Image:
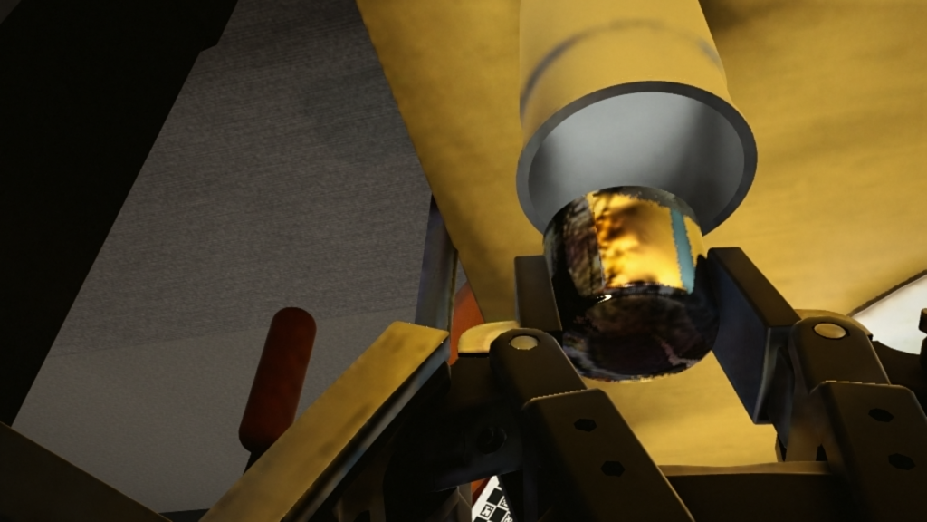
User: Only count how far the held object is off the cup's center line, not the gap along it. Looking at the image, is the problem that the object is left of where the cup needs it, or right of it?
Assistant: It's left of it.
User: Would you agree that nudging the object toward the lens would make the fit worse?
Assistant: No
